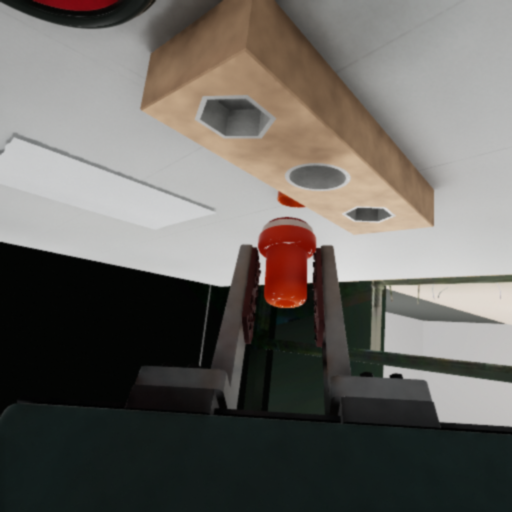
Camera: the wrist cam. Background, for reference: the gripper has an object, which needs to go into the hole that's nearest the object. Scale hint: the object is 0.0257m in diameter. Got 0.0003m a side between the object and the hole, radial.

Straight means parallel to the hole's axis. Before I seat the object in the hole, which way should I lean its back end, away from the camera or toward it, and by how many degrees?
Away from the camera, by 13 degrees.

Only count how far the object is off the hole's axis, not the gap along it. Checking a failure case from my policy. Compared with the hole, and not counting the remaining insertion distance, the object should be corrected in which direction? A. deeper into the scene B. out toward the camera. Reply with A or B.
A

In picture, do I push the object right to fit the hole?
Yes

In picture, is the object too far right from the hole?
No

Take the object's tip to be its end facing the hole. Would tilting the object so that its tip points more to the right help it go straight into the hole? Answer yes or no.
yes

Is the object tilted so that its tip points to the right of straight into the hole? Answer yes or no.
no

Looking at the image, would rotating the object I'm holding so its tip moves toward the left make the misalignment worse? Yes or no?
Yes
